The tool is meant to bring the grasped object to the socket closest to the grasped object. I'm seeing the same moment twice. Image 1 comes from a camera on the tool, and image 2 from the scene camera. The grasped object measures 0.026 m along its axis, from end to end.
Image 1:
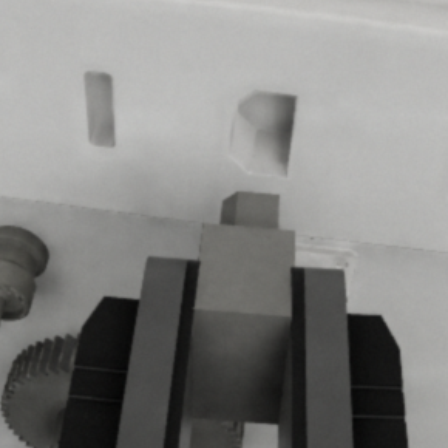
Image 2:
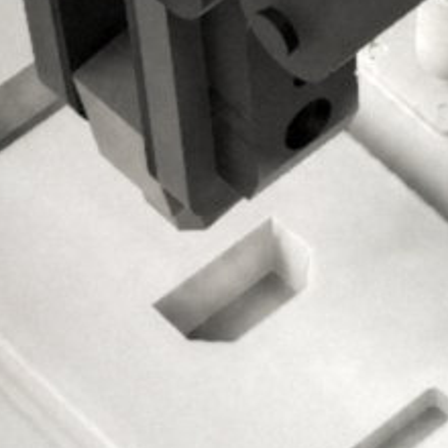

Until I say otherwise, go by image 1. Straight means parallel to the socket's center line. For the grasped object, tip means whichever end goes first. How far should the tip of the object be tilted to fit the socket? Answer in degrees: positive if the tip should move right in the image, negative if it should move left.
+3.0°

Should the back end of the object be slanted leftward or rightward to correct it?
It should be slanted leftward.

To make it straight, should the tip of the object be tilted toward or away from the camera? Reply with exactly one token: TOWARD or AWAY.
TOWARD

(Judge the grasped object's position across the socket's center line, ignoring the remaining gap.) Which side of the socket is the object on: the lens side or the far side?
the lens side
